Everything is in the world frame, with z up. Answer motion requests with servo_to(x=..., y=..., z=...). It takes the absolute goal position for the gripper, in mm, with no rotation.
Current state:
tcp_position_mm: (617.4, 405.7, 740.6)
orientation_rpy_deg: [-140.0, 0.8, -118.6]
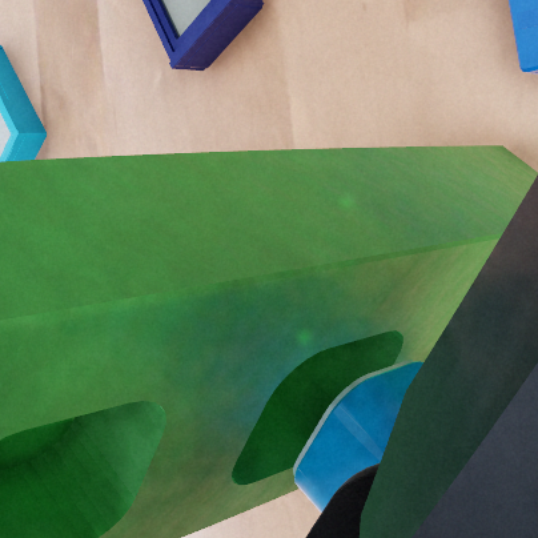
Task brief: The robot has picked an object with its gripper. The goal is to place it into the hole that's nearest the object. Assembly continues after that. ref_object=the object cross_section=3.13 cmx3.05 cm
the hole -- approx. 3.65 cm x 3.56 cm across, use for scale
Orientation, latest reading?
[-140.0, 0.8, -118.6]
